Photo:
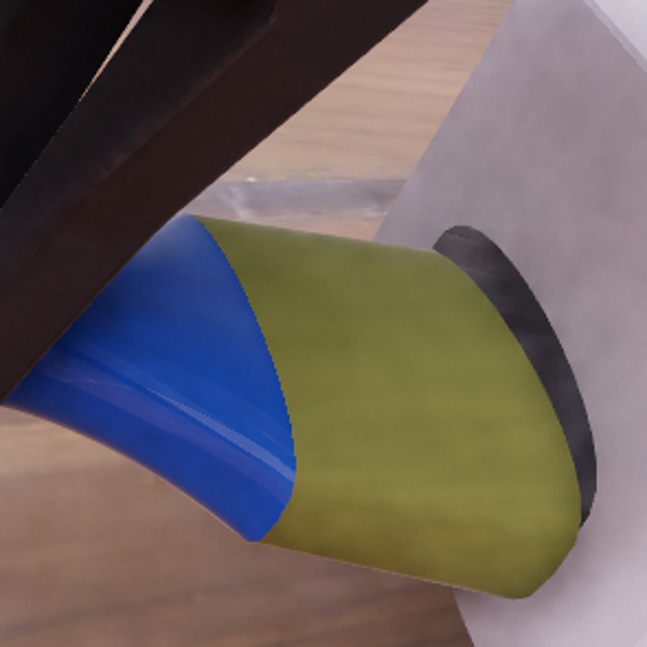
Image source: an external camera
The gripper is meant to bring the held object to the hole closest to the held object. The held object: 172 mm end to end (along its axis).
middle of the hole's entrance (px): (488, 386)
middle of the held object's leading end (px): (462, 411)
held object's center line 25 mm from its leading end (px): (307, 391)
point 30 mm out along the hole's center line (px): (292, 347)
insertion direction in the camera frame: [0.80, 0.19, 0.56]
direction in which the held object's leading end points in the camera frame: [0.75, 0.15, 0.64]
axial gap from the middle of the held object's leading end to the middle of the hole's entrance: 3 mm
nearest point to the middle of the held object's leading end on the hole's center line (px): (471, 382)
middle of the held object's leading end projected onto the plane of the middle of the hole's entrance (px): (479, 414)

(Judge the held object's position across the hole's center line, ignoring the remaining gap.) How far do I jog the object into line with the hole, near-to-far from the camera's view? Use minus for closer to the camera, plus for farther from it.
-1 mm

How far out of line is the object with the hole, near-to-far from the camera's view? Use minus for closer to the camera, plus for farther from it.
+1 mm

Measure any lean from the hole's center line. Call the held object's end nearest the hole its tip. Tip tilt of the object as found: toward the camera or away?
As found, the tip is tilted 6° away from the camera.

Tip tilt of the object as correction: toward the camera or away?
As correction, the tip should be tilted 6° toward the camera.
